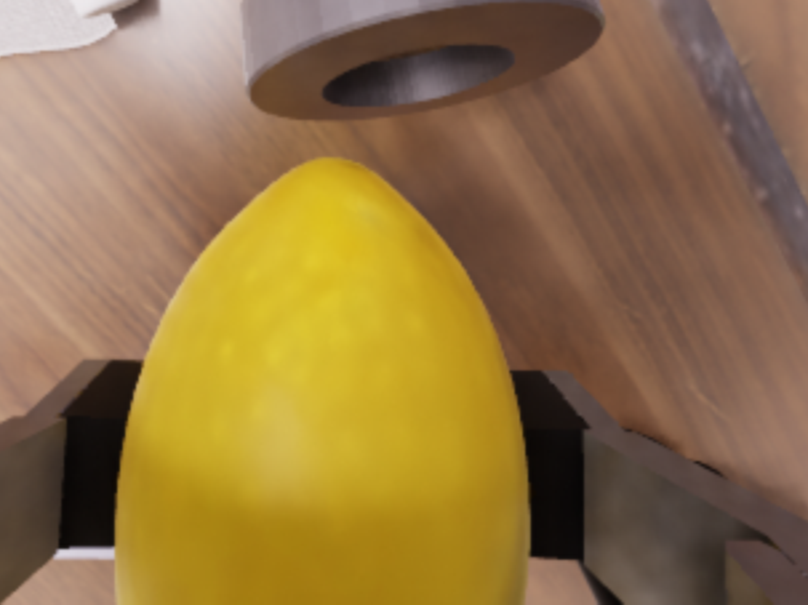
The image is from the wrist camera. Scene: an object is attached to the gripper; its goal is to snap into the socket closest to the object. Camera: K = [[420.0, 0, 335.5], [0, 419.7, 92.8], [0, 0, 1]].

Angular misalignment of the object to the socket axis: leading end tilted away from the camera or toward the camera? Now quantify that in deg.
Toward, 11 degrees

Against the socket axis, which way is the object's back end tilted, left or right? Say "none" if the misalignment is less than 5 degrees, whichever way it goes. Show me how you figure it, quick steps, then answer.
Leading end at x=332, y=157
50 mm back along its center line: x=326, y=470
If it were straight, that would be at x=382, y=523
The difference has a component of 59.7 px left
At about 6.67 px/mm, that's 59.7 / 6.67 = 9.0 mm
Its back end leans asin(9.0 / 50) = 10° that way, so its leading end points right
Answer: Left

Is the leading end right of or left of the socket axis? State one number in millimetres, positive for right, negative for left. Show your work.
Leading end at x=332, y=157, socket at x=415, y=81
Gap along the axis ≈ 11.7 mm
Pushed straight in, it lands at x=323, y=90
Its miss has a component of 92.6 px left
Scale that way ≈ 5.64 px/mm
Offset = 92.6 / 5.64 = 16.4 mm
Answer: -16.4

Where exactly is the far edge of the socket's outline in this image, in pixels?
x=410, y=103

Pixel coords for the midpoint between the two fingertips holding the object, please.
x=326, y=399

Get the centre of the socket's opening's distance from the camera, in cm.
7.8 cm

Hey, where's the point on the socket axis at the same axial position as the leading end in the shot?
x=428, y=145
